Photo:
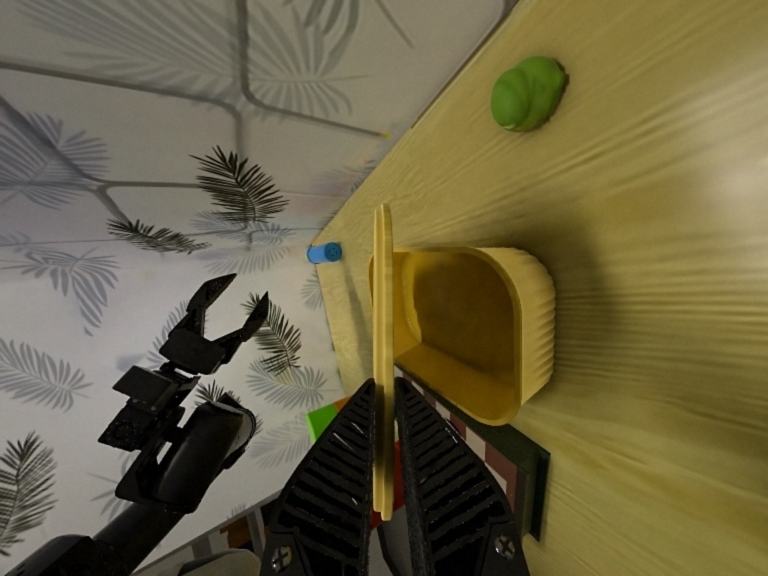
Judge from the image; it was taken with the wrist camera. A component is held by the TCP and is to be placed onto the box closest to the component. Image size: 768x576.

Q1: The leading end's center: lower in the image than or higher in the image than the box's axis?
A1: Lower
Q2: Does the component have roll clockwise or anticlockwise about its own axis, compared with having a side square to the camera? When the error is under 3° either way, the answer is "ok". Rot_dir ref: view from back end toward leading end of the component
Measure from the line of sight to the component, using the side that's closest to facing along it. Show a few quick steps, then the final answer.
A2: Across its leading end, its midline runs from [382, 441] to [382, 247]
Square to the camera, that would run from [382, 442] to [382, 248]
So it's rolled about 2° clockwise
=> ok
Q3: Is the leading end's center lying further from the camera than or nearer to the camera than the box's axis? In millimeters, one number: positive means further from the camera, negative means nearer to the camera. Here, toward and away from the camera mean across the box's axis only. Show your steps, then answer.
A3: Leading end at [382, 338], box at [418, 319]
Gap along the axis ≈ 65.4 mm
Pushed straight on, it lands at [437, 320]
Its miss has a component of 17.9 px nearer to the camera
Scale that way ≈ 0.54 px/mm
Offset = 17.9 / 0.54 = 33.1 mm
=> -33.1
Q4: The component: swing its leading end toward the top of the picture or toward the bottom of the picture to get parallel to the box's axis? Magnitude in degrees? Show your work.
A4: Leading end at [382, 338]
10 mm back along its center line: [371, 338]
If it were straight, that would be at [372, 341]
The difference has a component of 3.4 px toward the top of the picture
At about 1.14 px/mm, that's 3.4 / 1.14 = 3.0 mm
Its back end leans asin(3.0 / 10) = 17° that way, so its leading end points toward the bottom of the picture
=> Up, 17°
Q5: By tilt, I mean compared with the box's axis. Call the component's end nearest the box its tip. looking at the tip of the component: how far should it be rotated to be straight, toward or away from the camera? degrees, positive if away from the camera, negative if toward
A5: +23°
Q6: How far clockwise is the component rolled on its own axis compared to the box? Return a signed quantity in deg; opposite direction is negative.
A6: -19
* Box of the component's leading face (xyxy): [378, 204, 394, 518]
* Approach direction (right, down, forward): [0.86, -0.19, 0.47]
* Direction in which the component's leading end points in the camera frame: [1.00, 0.01, 0.04]
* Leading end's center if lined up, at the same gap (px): [366, 335]
